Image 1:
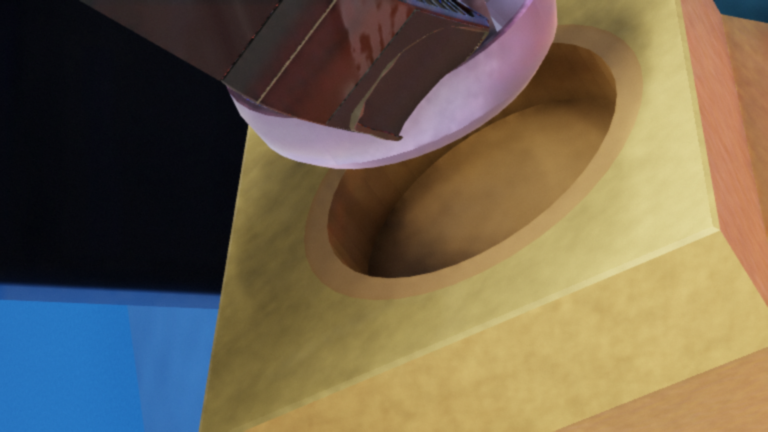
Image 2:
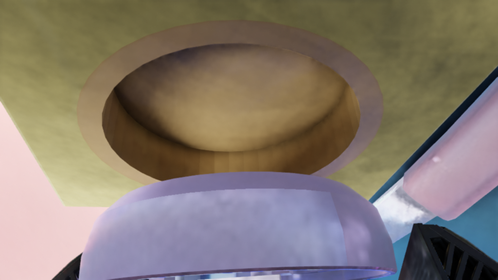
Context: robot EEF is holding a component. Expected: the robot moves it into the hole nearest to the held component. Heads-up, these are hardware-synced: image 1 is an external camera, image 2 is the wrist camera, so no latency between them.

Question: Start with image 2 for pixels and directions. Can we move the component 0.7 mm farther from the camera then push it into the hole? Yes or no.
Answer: No. Tilt the component's tail end 10° closer to the camera, pivoting on its leading end. Then make that move, and push it straight in.
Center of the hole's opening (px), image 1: (467, 155)
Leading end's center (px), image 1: (411, 81)
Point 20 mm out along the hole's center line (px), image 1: (416, 81)
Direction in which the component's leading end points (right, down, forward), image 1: [0.36, 0.76, 0.54]
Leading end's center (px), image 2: (237, 208)
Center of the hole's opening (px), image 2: (233, 137)
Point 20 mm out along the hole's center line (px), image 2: (235, 208)
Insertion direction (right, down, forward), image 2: [-0.05, -0.84, 0.55]
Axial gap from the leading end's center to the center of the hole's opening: 20.3 mm
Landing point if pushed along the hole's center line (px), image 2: (234, 135)
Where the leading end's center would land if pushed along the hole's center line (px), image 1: (464, 156)
